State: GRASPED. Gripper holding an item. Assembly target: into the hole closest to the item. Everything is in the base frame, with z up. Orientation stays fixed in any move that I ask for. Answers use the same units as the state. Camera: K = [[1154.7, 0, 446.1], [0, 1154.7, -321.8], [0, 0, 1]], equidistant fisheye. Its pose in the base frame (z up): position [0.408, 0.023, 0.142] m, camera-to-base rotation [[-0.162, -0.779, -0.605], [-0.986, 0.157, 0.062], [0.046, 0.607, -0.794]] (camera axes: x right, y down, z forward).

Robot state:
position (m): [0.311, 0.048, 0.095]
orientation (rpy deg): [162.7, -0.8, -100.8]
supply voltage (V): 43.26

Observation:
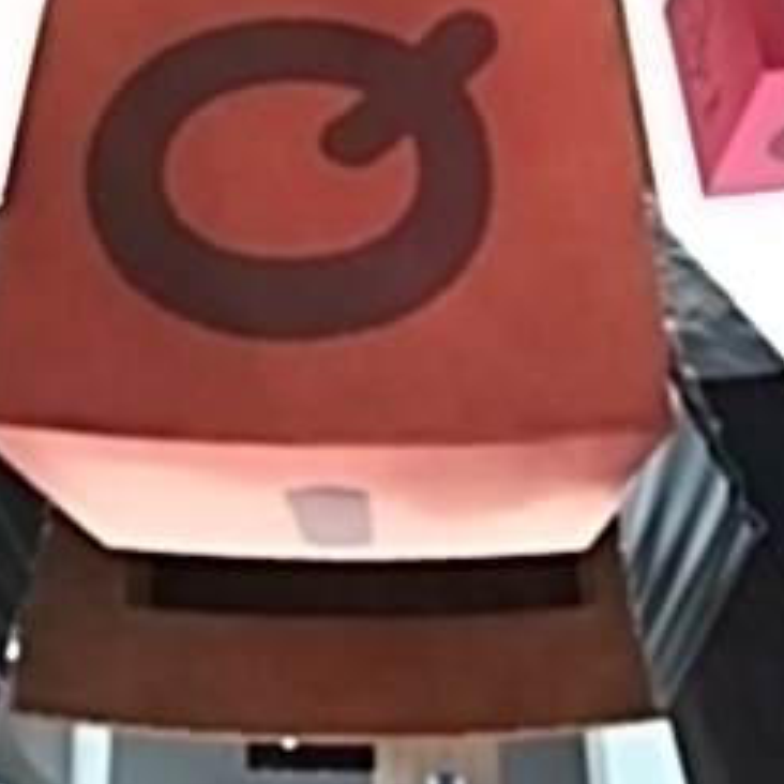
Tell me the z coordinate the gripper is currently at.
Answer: 0.095 m

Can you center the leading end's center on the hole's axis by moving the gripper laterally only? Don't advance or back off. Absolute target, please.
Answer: [0.311, 0.047, 0.098]
